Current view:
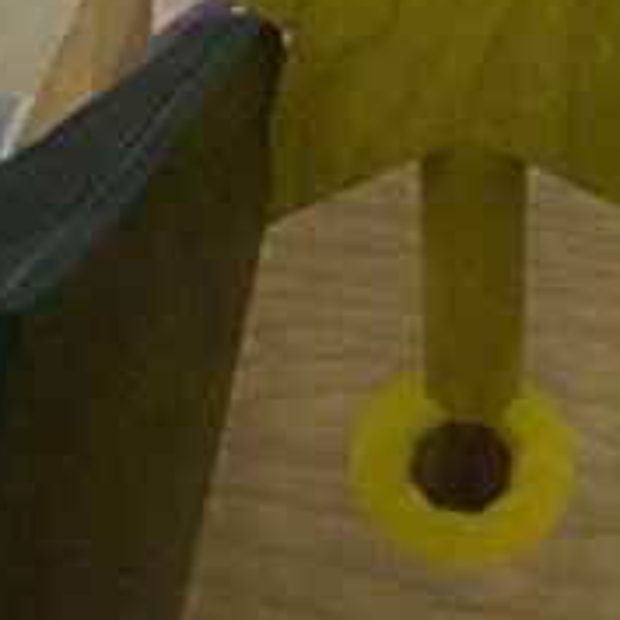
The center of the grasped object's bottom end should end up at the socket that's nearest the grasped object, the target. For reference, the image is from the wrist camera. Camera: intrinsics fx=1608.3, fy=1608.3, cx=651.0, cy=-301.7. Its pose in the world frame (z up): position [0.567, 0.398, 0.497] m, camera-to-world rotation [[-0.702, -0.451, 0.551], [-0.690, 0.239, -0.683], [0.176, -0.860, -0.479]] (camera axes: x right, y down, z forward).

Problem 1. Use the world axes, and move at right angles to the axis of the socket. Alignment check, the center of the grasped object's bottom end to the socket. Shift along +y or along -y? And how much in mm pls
-y, 0.2 mm

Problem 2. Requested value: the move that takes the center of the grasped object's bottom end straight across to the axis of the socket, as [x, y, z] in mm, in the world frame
[0.0, -0.2, 0.0]
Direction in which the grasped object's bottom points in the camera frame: [-0.05, 0.88, 0.48]
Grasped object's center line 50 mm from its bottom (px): (473, 16)

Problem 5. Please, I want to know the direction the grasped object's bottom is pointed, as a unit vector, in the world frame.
[-0.10, -0.08, -0.99]
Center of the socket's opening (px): (463, 459)

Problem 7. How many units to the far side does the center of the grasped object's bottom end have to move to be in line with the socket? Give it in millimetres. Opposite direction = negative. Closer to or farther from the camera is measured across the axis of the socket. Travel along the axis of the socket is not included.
0.2
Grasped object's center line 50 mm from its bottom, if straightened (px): (544, 25)
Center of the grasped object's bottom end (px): (474, 392)
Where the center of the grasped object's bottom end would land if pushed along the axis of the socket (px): (462, 460)

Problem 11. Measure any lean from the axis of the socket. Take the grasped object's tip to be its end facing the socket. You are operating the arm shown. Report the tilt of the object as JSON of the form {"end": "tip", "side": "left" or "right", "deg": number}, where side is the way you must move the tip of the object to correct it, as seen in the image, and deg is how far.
{"end": "tip", "side": "left", "deg": 7}

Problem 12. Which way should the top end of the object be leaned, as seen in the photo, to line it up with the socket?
Right
